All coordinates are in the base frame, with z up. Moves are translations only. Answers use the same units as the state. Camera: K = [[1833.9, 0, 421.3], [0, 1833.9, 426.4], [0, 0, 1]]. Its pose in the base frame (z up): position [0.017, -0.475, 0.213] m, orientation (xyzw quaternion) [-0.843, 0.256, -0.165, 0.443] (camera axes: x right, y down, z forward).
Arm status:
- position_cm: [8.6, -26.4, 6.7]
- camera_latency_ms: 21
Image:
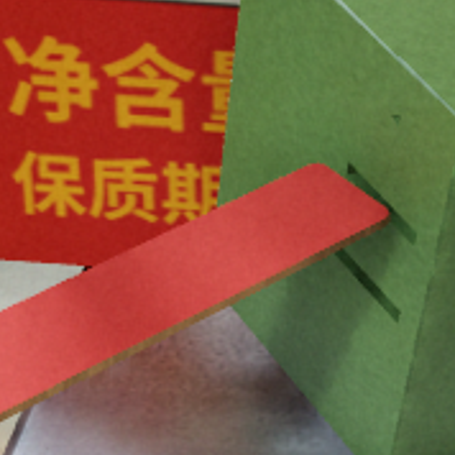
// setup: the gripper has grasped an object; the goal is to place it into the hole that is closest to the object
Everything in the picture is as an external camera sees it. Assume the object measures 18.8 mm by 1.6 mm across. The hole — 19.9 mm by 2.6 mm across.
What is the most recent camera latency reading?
21 ms
